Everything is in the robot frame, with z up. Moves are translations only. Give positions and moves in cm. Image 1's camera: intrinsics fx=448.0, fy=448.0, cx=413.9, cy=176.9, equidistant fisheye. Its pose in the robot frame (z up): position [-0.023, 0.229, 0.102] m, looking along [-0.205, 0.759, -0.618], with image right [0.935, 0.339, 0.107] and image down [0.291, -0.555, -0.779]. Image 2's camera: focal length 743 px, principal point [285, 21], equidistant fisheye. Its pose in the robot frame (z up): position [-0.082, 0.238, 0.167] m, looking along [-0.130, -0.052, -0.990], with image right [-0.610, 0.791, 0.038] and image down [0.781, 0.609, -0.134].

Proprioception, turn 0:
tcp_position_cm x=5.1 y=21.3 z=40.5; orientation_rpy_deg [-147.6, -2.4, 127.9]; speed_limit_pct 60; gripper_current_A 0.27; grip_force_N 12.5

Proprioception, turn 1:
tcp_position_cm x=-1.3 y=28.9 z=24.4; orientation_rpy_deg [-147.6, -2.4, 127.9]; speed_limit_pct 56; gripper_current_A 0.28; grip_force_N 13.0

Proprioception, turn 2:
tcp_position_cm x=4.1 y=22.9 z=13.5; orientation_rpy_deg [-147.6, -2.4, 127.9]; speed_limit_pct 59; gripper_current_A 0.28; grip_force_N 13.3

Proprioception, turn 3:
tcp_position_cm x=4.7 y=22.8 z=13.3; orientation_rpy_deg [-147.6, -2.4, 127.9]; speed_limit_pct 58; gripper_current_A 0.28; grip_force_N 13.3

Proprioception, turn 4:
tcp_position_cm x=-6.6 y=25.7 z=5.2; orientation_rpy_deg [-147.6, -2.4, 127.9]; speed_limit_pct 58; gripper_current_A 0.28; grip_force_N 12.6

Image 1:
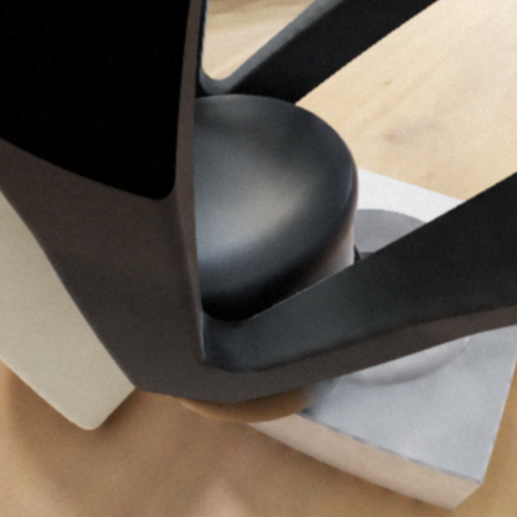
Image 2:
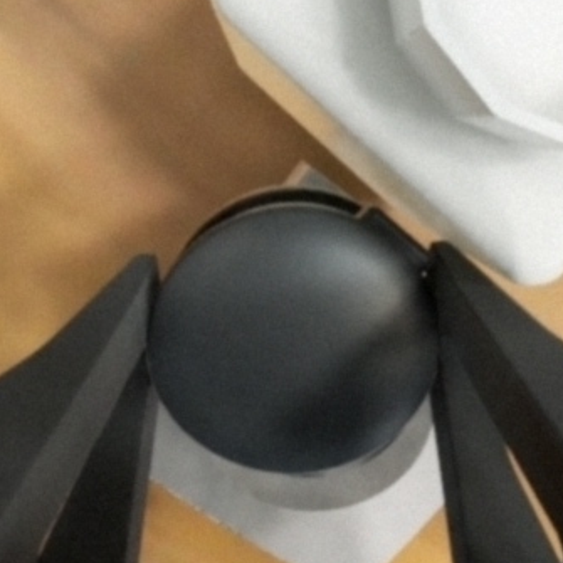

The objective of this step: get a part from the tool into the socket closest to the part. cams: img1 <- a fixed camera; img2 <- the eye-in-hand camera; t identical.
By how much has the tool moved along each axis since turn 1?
x=-5.3 y=-3.2 z=-19.2

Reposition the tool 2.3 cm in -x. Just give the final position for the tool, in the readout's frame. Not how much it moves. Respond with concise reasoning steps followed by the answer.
Now at x=-6.6 y=25.7 z=5.2
Move by x=-2.3 y=0.0 z=0.0
x: -6.6 - 2.3 = -8.9
y: 25.7 + 0.0 = 25.7
z: 5.2 + 0.0 = 5.2
Answer: x=-8.9 y=25.7 z=5.2
